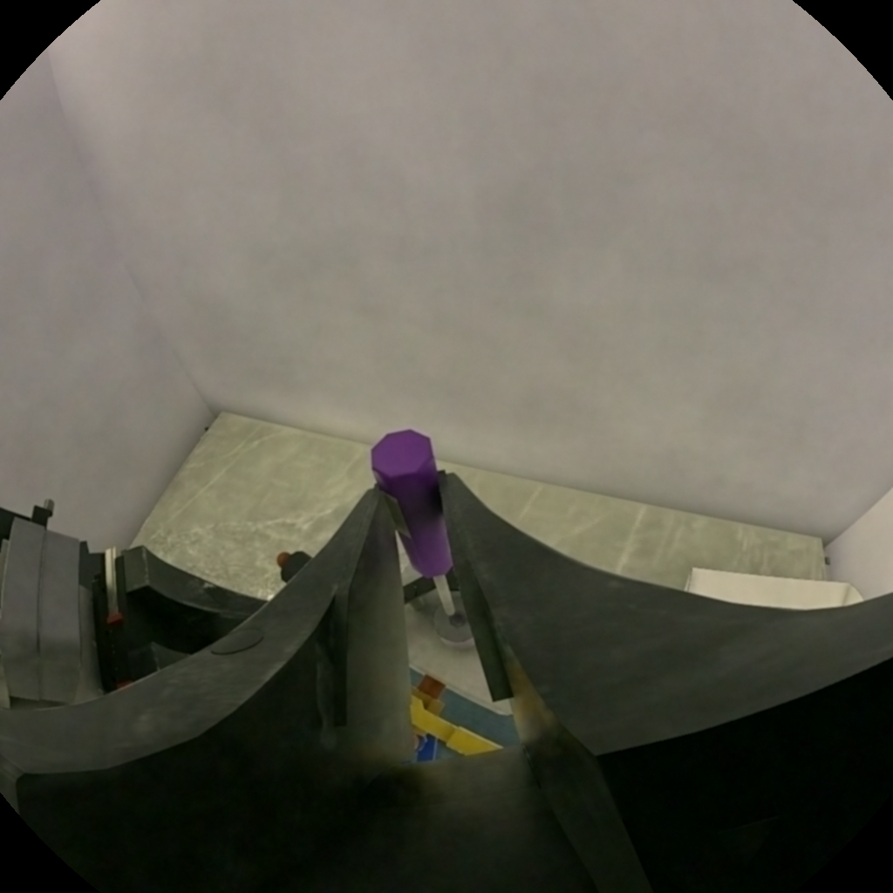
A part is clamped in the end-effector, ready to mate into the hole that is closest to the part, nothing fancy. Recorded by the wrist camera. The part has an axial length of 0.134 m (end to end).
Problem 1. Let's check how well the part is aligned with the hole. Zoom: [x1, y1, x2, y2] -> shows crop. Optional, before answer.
[400, 560, 500, 660]
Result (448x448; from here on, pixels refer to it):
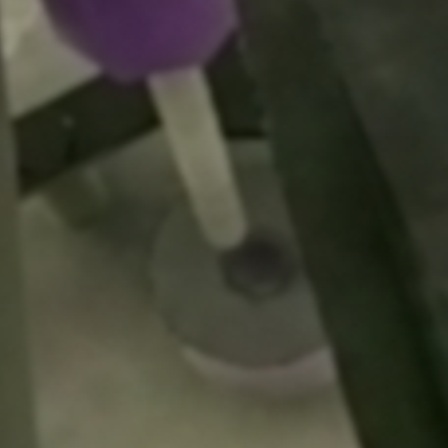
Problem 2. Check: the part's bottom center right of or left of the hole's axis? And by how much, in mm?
3.1 mm left
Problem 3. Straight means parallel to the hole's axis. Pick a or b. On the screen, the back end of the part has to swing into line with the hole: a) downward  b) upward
a
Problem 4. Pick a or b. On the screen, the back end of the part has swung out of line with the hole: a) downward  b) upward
b
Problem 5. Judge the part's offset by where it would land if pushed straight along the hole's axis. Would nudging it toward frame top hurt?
Yes
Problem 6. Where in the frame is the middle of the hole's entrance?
x=258, y=263
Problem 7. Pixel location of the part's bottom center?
x=227, y=237
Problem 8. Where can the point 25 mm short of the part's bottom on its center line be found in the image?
x=205, y=169
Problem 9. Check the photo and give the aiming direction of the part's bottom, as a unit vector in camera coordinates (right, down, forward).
[0.11, 0.67, 0.73]
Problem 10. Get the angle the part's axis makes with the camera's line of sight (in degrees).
19
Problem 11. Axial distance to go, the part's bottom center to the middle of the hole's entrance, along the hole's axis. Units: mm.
Hard to tell when looking along the axis: about 0 to 12 mm. A look from the side would settle it.
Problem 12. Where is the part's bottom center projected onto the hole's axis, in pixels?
x=253, y=248
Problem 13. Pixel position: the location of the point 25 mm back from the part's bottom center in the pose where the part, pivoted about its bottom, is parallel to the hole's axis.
x=207, y=181
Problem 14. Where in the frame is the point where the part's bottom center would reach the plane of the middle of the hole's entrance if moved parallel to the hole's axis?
x=233, y=253
